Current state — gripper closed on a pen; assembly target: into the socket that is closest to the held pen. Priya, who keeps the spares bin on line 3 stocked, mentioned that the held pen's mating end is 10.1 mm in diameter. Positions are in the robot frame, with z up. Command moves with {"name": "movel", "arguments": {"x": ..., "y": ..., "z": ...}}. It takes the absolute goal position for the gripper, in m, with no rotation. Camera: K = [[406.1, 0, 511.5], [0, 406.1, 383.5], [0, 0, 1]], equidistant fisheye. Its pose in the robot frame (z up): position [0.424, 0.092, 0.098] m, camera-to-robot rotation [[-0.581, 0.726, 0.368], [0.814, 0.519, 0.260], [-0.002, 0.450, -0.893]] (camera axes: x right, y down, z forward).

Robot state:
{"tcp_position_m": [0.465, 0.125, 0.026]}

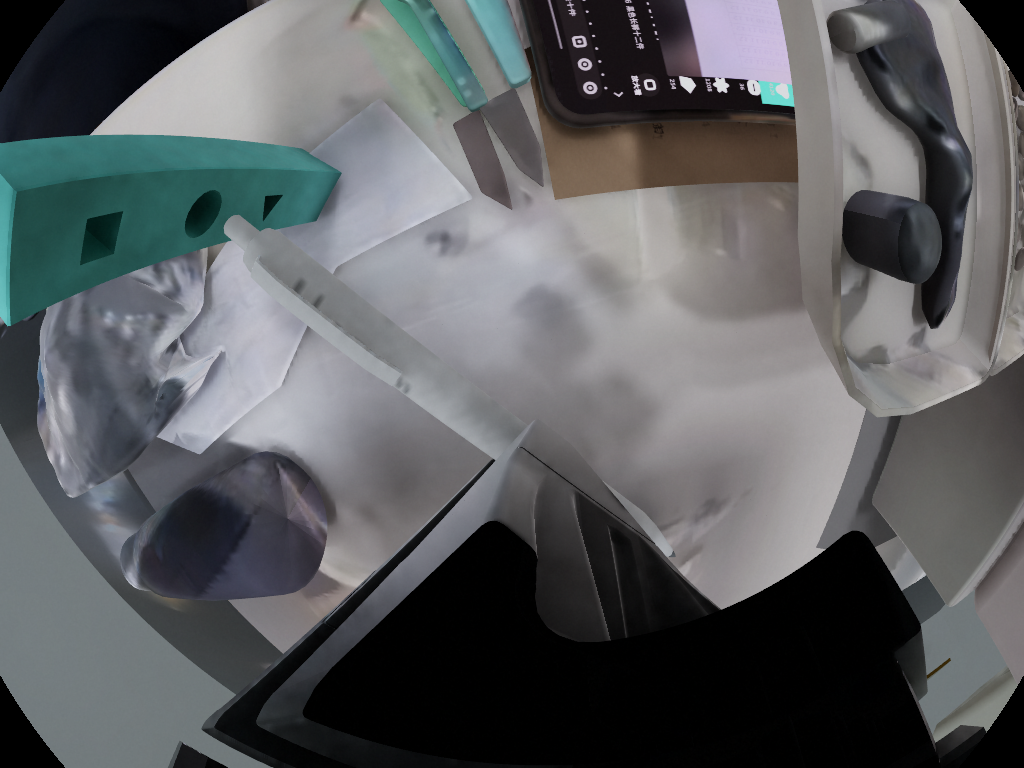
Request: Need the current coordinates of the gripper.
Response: [0.465, 0.125, 0.026]

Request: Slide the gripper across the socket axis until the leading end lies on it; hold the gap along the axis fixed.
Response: {"name": "movel", "arguments": {"x": 0.467, "y": 0.125, "z": 0.026}}
